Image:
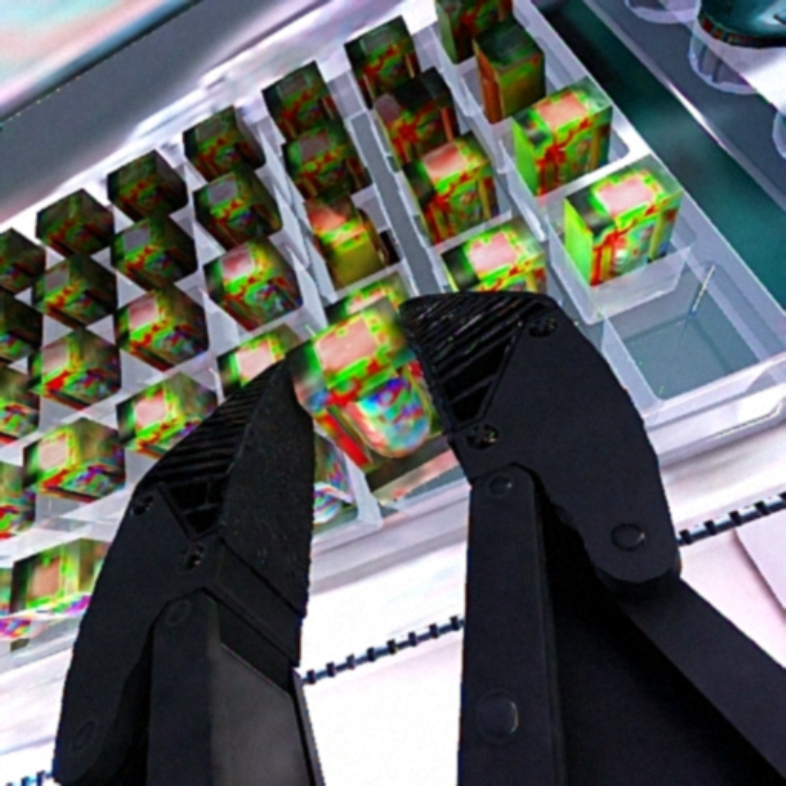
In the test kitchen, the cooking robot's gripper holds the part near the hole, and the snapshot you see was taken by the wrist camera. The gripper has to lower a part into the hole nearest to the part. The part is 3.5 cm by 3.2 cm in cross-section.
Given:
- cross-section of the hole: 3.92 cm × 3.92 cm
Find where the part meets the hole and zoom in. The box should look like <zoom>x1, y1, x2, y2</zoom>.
<zoom>260, 260, 610, 610</zoom>
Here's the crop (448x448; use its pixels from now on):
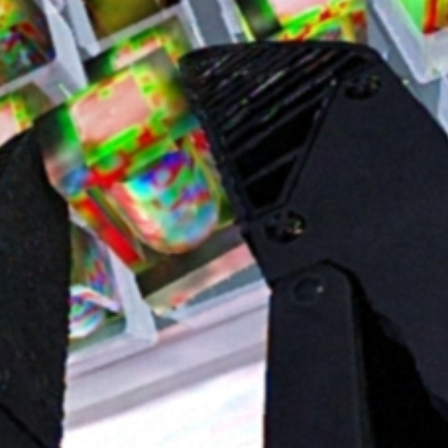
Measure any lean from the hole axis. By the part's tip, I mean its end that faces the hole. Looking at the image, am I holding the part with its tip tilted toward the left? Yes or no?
No
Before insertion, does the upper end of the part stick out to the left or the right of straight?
left
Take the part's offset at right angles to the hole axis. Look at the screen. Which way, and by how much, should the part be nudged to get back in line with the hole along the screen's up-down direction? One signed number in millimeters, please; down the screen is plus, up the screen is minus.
-7.1 mm
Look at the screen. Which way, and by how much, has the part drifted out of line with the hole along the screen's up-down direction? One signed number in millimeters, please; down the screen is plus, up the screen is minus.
+7.1 mm
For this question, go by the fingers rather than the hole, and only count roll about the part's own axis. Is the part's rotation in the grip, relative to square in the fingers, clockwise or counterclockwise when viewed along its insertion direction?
Counterclockwise
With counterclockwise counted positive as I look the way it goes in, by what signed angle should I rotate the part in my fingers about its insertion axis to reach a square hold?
-7.6°
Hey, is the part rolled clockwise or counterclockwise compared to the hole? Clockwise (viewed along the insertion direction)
Counterclockwise
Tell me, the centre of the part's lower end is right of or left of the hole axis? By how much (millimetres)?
Right, 1.9 mm
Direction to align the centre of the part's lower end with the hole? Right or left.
Left
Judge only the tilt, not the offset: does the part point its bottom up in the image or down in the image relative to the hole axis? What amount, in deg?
Down, 13.9°
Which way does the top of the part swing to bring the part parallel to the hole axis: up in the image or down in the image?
Down
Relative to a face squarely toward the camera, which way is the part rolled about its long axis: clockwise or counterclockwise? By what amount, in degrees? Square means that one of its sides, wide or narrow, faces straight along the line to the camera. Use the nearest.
Clockwise, 7.0°
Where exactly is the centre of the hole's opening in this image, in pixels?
(202, 227)
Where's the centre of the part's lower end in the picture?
(197, 238)
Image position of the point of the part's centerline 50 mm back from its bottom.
(113, 117)
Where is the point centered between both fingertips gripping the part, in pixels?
(118, 105)
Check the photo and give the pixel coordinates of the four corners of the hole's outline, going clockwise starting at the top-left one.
(120, 193), (244, 140), (296, 267), (156, 321)
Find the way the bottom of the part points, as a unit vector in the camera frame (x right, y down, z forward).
[0.37, 0.57, 0.74]
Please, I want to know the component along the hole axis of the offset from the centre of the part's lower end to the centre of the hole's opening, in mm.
12.8 mm
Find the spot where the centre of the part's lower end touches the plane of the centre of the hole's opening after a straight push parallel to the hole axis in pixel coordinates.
(209, 251)
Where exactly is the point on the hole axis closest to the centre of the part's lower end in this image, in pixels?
(189, 213)
